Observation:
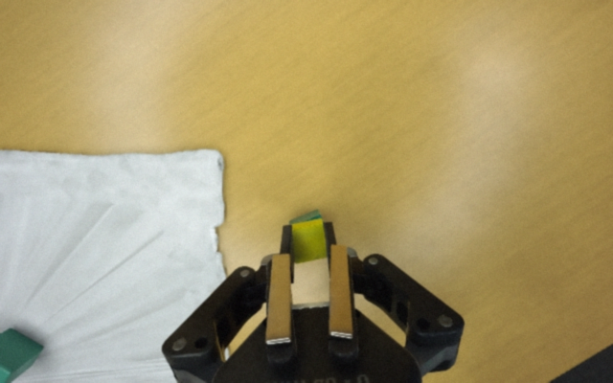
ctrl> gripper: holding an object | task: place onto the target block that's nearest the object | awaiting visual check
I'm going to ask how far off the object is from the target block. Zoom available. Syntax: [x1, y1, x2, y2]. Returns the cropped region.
[270, 150, 370, 250]
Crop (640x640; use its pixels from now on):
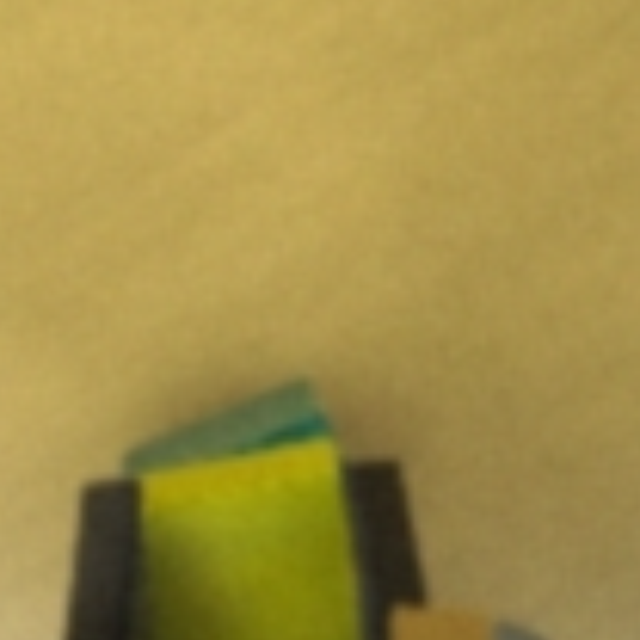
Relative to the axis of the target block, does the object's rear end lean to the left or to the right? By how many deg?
2.0° left
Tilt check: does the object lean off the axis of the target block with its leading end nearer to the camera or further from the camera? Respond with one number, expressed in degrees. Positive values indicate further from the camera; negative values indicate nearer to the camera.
-1.2
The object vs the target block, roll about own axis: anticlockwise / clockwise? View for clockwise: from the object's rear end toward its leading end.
clockwise
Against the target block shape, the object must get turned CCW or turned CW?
CCW
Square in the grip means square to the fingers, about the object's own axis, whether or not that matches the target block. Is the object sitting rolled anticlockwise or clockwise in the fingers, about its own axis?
anticlockwise
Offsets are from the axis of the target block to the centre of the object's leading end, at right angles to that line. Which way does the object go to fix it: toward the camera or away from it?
Away from the camera, 4.9 mm.
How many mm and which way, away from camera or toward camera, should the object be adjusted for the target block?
4.9 mm away from the camera.
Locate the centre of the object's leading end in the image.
[247, 560]
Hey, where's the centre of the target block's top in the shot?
[260, 551]
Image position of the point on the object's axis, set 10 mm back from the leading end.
[249, 587]
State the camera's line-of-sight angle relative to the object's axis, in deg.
18.1
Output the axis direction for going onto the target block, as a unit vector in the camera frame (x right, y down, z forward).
[-0.04, -0.13, 0.99]
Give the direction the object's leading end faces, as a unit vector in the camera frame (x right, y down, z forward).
[-0.01, -0.16, 0.99]
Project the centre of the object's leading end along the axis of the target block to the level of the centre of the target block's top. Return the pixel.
[240, 517]
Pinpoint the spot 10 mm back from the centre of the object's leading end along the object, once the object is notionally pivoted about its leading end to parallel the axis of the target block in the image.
[251, 585]
